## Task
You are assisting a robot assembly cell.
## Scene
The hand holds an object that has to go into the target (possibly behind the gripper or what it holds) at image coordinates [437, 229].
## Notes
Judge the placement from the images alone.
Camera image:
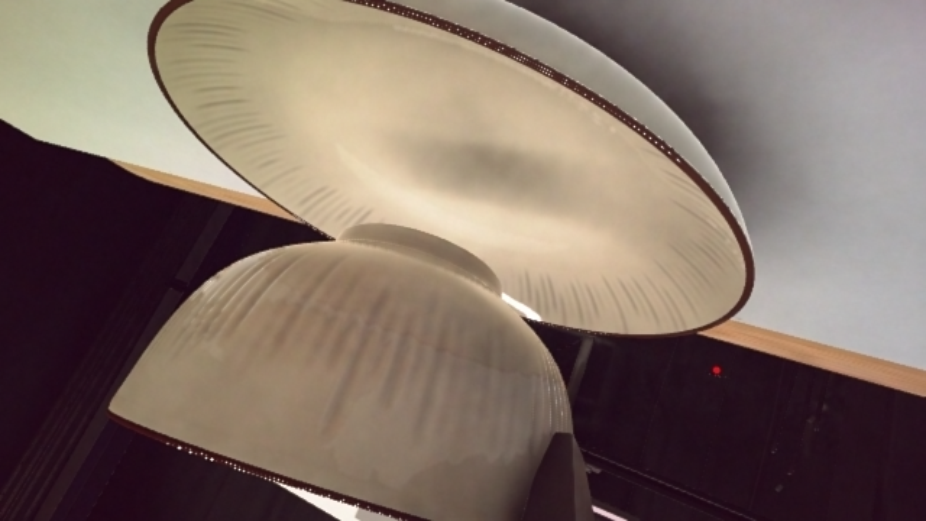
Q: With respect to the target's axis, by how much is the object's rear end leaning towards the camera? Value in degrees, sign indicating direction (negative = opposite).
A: +8
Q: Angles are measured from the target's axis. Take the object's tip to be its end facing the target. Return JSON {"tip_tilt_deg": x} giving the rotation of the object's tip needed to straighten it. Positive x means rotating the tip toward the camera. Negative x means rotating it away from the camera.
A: {"tip_tilt_deg": 8}
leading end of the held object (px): (420, 267)
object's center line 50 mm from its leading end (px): (365, 424)
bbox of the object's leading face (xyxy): [339, 221, 503, 303]
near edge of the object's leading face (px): (434, 233)
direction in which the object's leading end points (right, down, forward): [0.27, -0.87, 0.40]
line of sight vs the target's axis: 71°
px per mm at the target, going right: 3.1
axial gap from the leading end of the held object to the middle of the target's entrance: 13.8 mm
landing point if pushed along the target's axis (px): (437, 230)
